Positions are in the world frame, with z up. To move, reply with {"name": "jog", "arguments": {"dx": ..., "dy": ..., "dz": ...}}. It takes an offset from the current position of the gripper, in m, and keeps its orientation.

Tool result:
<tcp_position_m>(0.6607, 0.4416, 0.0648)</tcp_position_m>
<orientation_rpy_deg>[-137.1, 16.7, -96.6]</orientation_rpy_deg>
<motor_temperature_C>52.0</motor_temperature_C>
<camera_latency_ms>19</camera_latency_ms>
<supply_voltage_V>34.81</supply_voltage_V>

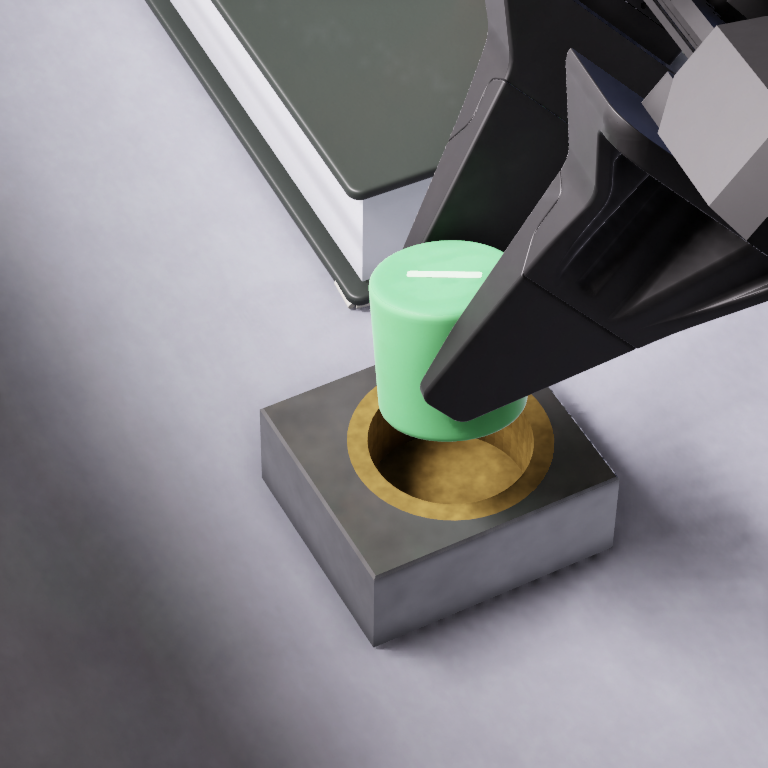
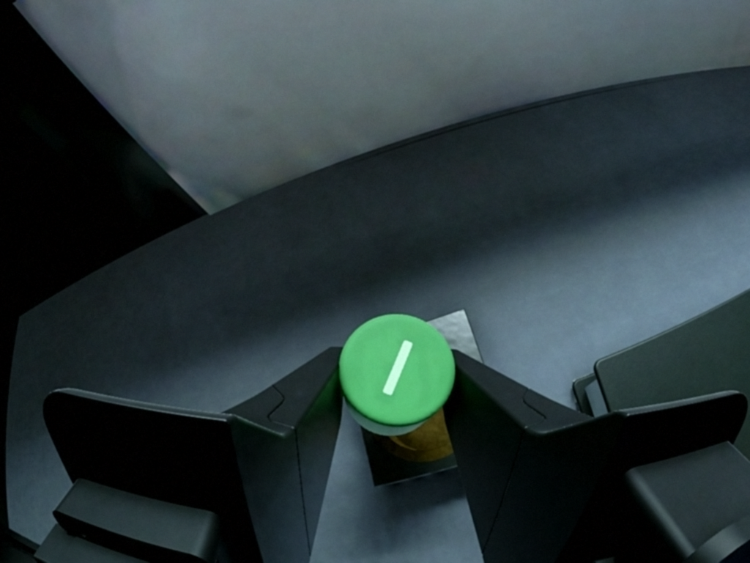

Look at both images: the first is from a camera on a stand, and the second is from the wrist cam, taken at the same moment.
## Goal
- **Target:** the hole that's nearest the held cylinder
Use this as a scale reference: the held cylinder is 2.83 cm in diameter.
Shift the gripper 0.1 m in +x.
{"name": "jog", "arguments": {"dx": 0.1000, "dy": 0.0000, "dz": 0.0000}}
